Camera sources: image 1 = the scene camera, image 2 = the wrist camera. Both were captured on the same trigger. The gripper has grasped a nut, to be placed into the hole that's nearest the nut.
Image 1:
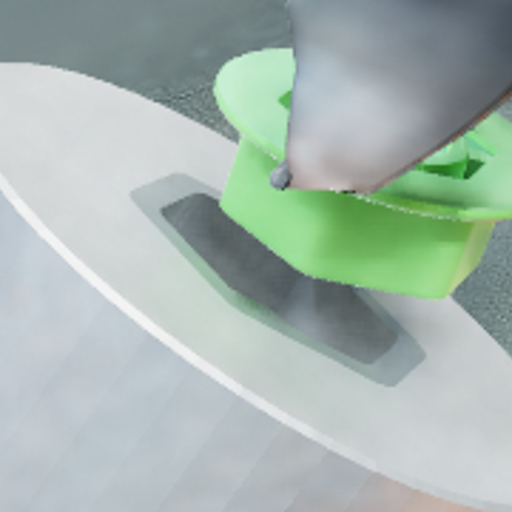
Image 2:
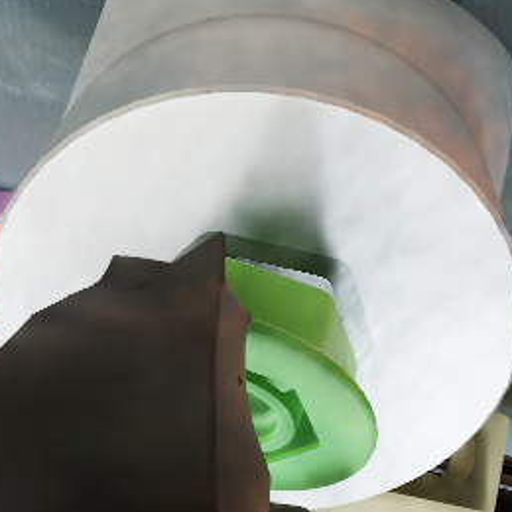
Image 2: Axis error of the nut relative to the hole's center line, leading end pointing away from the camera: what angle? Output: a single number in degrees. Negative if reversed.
-14.9
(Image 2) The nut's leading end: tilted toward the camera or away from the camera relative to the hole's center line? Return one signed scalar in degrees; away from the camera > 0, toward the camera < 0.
-14.9
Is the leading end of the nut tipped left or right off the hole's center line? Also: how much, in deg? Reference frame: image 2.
9.2° right
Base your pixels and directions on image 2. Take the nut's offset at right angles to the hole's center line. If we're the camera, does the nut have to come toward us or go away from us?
away from us
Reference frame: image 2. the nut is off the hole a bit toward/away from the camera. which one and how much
toward, 6.4 mm
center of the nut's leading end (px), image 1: (351, 235)
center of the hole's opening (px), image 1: (282, 276)
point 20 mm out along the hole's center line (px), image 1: (399, 112)
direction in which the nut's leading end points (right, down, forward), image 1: [-0.35, 0.90, 0.27]
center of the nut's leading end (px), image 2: (252, 330)
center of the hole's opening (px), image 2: (250, 340)
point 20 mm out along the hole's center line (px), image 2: (236, 451)
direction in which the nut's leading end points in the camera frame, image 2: [0.26, -0.73, 0.63]
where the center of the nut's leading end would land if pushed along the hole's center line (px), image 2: (256, 302)
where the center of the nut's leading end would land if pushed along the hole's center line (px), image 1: (317, 282)
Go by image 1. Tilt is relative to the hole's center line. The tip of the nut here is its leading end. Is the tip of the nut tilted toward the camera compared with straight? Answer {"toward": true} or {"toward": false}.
{"toward": false}
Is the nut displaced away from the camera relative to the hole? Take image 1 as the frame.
Yes
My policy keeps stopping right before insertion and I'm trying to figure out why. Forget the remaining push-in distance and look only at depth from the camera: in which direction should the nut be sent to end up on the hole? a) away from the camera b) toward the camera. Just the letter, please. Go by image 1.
b
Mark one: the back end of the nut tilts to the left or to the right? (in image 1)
left
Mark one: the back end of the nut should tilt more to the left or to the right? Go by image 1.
right
